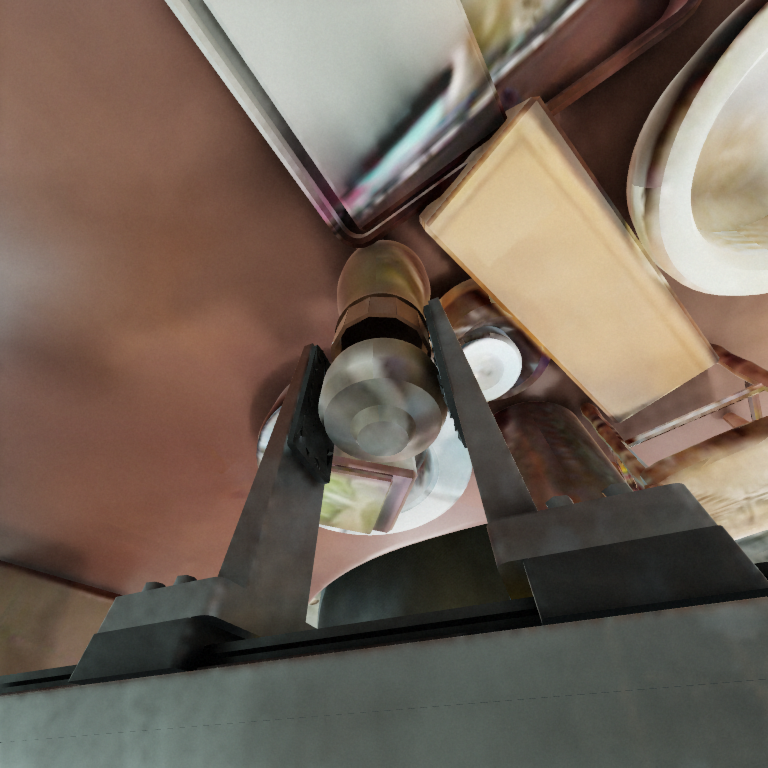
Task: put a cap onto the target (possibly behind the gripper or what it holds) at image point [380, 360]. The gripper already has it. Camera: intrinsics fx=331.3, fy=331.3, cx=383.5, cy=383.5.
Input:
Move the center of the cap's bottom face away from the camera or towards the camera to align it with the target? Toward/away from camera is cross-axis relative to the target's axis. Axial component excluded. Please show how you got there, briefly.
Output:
Leading end at (383, 386), target at (380, 360)
Gap along the axis ≈ 4.3 mm
Pushed straight on, it lands at (383, 379)
Its miss has a component of 19.2 px away from the camera
Scale that way ≈ 2.35 px/mm
Offset = 19.2 / 2.35 = 8.2 mm
Final answer: Towards

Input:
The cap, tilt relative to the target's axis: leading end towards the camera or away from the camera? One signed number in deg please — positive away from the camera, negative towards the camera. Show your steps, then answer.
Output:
If it were straight, the cap would be seen about 33° from end-on
It's seen about 38° from end-on
Its back end leans 38 - 33 = 5° away from the camera, so its leading end points towards the camera
Final answer: -5

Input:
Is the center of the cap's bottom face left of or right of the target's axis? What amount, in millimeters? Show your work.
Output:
Leading end at (383, 386), target at (380, 360)
Gap along the axis ≈ 4.3 mm
Pushed straight on, it lands at (383, 379)
Its miss has a component of 3.1 px right
Scale that way ≈ 2.71 px/mm
Offset = 3.1 / 2.71 = 1.1 mm
Final answer: Right, 1.1 mm
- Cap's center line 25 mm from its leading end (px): (382, 436)
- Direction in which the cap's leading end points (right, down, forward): [0.00, -0.62, 0.79]
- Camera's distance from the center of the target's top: 12.0 cm
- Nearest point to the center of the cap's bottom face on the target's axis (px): (380, 366)
